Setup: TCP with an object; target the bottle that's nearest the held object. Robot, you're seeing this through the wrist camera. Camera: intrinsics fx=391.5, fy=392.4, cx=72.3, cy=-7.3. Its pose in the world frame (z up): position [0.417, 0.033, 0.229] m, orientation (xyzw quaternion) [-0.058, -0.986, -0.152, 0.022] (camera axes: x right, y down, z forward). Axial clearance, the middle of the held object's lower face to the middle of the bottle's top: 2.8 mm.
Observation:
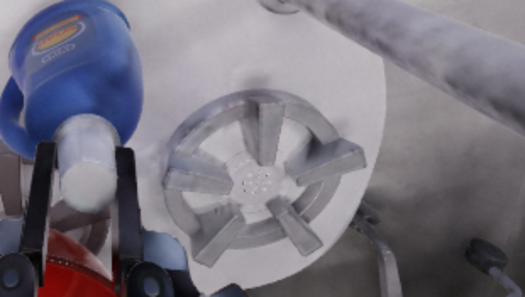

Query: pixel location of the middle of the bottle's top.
(85, 139)

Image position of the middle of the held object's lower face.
(85, 144)

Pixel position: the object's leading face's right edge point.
(120, 140)

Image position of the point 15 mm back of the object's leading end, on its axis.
(88, 170)

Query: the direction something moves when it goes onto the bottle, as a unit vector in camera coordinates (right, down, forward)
[-0.06, -0.30, 0.95]

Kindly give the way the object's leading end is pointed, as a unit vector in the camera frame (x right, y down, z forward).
[-0.02, -0.19, 0.98]

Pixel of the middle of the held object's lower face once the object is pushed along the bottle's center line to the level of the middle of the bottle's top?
(85, 140)

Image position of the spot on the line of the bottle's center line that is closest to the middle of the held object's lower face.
(86, 144)

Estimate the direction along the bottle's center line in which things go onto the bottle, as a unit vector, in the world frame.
[0.00, 0.00, -1.00]

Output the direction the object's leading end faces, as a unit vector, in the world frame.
[-0.03, 0.11, -0.99]

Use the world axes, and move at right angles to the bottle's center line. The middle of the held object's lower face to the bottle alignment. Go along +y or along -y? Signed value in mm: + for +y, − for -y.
0

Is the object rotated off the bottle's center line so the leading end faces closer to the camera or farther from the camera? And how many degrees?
6° farther

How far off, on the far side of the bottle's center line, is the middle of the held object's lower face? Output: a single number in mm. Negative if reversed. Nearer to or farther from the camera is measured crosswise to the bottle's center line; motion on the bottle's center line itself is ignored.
0

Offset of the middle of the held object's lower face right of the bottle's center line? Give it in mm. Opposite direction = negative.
0
